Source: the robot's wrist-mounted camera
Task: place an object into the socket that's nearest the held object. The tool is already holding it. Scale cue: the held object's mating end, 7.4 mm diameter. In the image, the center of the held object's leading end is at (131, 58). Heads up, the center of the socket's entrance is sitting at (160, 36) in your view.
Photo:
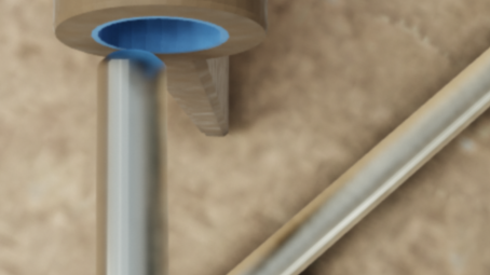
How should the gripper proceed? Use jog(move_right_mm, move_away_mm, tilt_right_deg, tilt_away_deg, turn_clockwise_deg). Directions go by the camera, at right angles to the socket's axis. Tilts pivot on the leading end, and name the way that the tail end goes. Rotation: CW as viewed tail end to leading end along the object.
jog(3.0, -3.1, -1, 8, 0)
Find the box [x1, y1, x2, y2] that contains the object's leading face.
[96, 45, 166, 71]
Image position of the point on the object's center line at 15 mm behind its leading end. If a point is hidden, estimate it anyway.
(132, 196)
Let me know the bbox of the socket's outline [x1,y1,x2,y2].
[97, 18, 222, 52]
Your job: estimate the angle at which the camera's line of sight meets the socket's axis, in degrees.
75
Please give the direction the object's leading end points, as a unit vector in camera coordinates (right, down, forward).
[-0.01, -0.97, 0.24]
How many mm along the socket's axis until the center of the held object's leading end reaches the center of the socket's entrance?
1.6 mm
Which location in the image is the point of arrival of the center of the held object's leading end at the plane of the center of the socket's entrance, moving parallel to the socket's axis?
(131, 43)
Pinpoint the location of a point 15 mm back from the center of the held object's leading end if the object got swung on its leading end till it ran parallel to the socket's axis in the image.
(129, 199)
